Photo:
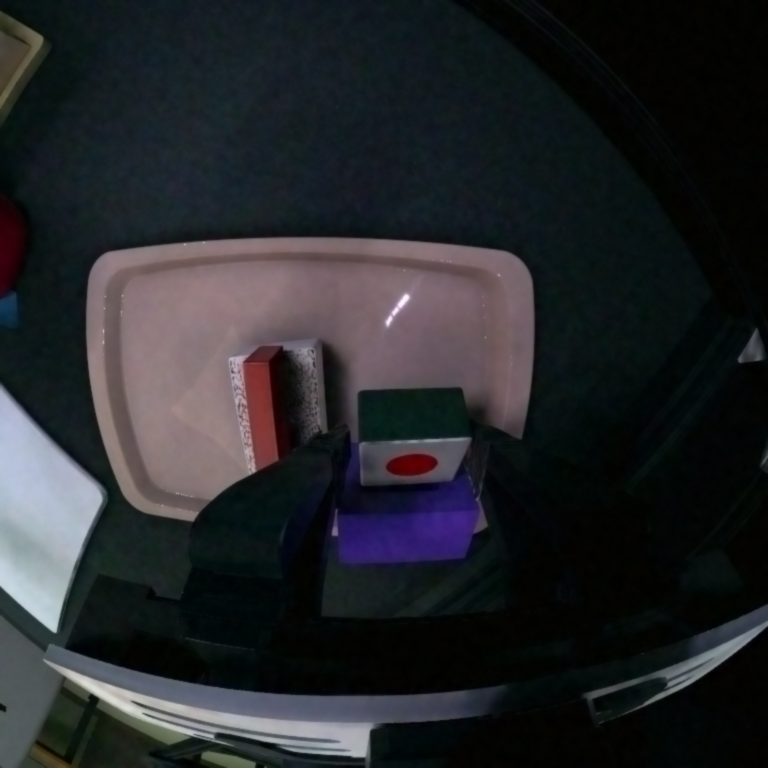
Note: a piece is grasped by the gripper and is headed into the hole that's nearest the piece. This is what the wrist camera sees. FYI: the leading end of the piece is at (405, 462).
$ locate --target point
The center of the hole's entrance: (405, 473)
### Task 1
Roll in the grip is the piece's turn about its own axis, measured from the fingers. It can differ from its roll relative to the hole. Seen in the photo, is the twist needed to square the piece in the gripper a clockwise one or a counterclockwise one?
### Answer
It's a clockwise twist.

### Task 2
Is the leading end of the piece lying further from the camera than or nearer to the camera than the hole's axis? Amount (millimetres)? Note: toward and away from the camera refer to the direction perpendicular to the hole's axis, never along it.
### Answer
0 mm

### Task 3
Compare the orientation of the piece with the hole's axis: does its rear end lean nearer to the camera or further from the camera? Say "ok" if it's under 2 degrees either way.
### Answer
nearer

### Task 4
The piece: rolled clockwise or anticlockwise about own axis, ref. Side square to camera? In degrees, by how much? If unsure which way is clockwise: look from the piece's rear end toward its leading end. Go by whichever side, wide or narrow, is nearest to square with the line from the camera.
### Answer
anticlockwise, 12 degrees
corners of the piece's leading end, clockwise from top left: (359, 442), (446, 438), (453, 481), (360, 487)
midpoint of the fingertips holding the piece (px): (408, 429)
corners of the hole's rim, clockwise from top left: (358, 456), (444, 455), (454, 489), (359, 492)
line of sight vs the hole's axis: 47 degrees
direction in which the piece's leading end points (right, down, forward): [-0.01, 0.61, 0.79]
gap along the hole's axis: 6 mm
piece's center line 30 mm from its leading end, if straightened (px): (412, 400)
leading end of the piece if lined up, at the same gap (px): (406, 462)
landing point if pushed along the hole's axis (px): (404, 472)
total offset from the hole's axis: 1 mm
